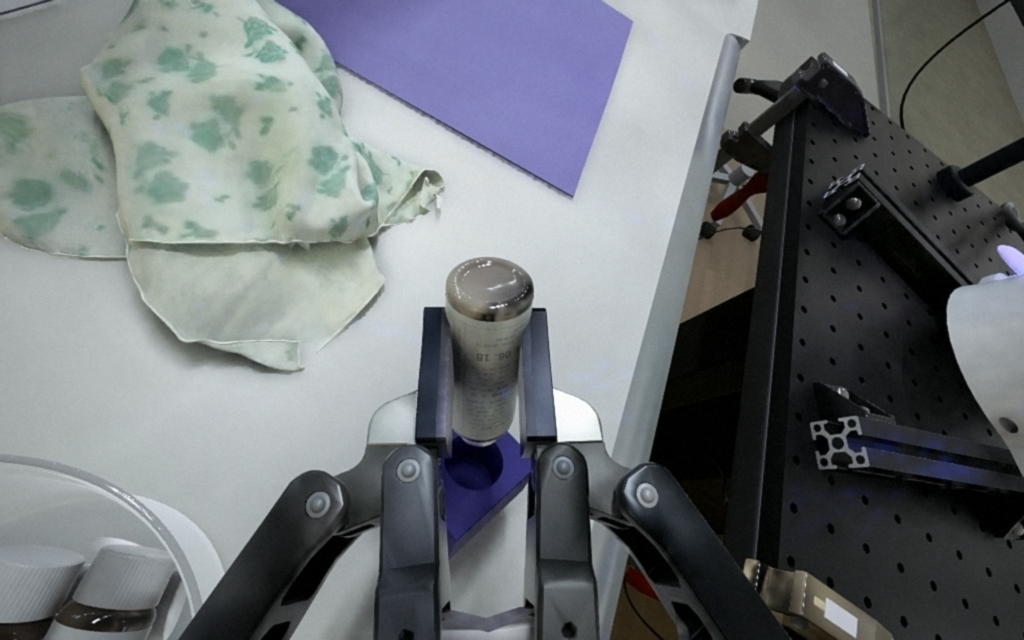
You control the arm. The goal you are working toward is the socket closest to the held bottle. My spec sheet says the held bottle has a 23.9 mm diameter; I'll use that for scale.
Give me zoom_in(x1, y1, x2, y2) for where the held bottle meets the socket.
zoom_in(410, 190, 720, 500)
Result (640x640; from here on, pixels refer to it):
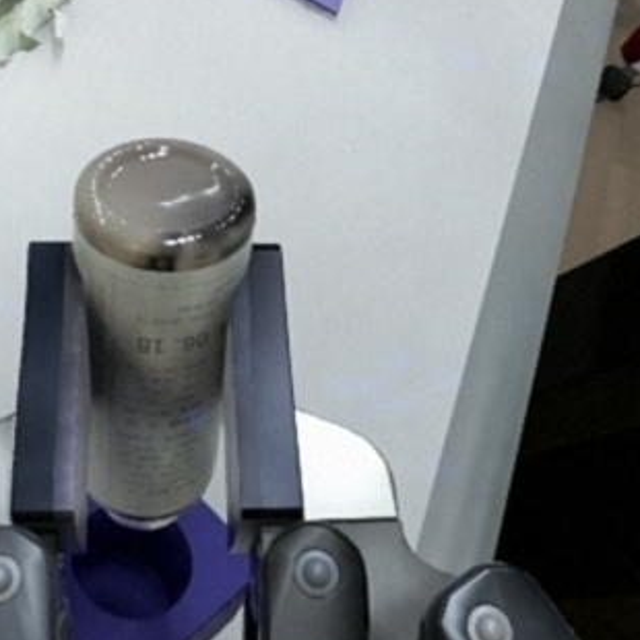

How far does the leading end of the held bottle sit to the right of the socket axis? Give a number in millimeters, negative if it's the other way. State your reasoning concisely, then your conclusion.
Leading end at (144, 489), socket at (132, 557)
Gap along the axis ≈ 23.2 mm
Pushed straight in, it lands at (119, 551)
Its miss has a component of 14.7 px to the left
Scale that way ≈ 5.05 px/mm
Offset = 14.7 / 5.05 = 2.9 mm
Answer: -2.9

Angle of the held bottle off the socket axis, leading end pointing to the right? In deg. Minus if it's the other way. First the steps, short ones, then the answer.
Leading end at (144, 489)
50 mm back along its center line: (158, 296)
If it were straight, that would be at (219, 307)
The difference has a component of 60.4 px to the left
At about 6.99 px/mm, that's 60.4 / 6.99 = 8.6 mm
Its tail end leans asin(8.6 / 50) = 10° that way, so its leading end points to the right
Answer: 10

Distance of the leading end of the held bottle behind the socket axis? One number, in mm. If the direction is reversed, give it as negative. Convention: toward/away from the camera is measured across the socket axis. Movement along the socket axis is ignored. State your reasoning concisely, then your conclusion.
Leading end at (144, 489), socket at (132, 557)
Gap along the axis ≈ 23.2 mm
Pushed straight in, it lands at (119, 551)
Its miss has a component of 0.7 px away from the viewer
Scale that way ≈ 4.63 px/mm
Offset = 0.7 / 4.63 = 0.2 mm
Answer: 0.2
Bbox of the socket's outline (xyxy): [70, 502, 192, 619]
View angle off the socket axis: 29°
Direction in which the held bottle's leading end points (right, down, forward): [-0.09, 0.72, 0.69]
